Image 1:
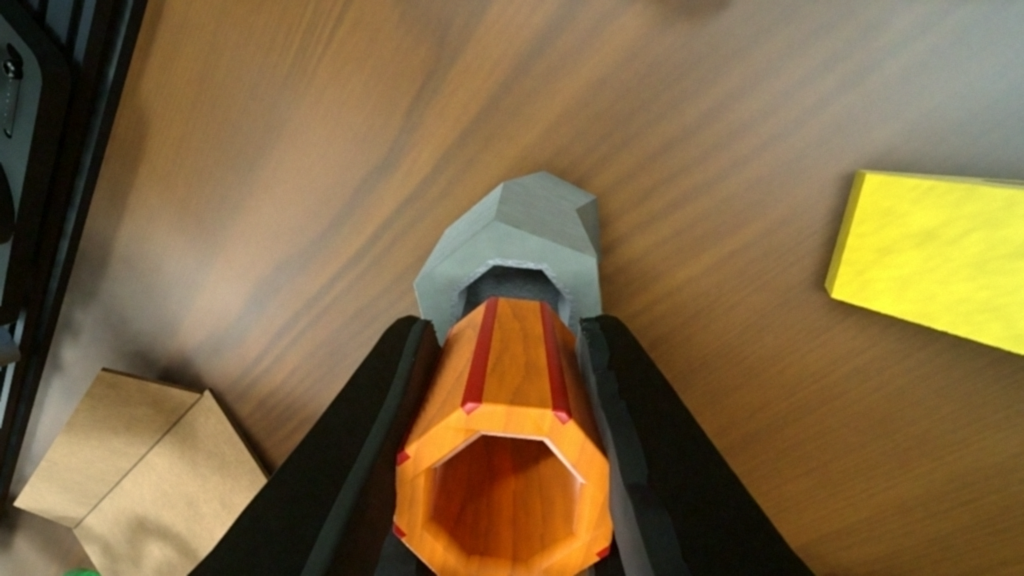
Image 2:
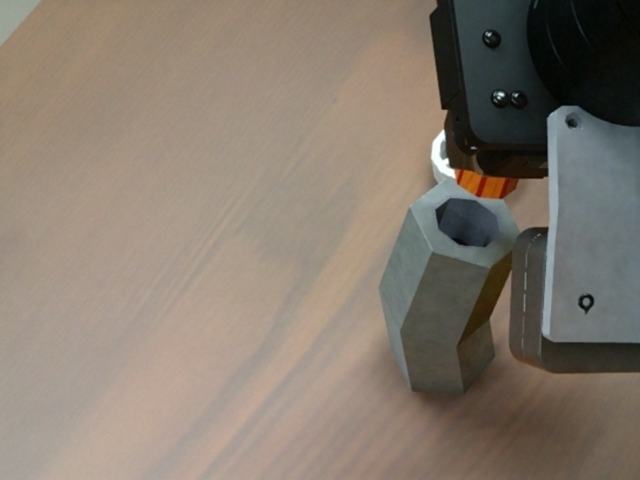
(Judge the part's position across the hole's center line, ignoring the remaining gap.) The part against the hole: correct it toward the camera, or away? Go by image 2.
toward the camera

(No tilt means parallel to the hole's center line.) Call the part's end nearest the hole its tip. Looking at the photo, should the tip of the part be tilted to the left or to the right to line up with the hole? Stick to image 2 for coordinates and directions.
To the left.

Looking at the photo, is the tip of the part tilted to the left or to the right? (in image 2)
To the right.

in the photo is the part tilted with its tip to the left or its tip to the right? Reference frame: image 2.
right

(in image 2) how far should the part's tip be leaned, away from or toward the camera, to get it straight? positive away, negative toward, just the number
+6°

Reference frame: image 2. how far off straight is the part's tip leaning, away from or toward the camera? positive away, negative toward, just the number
-6°
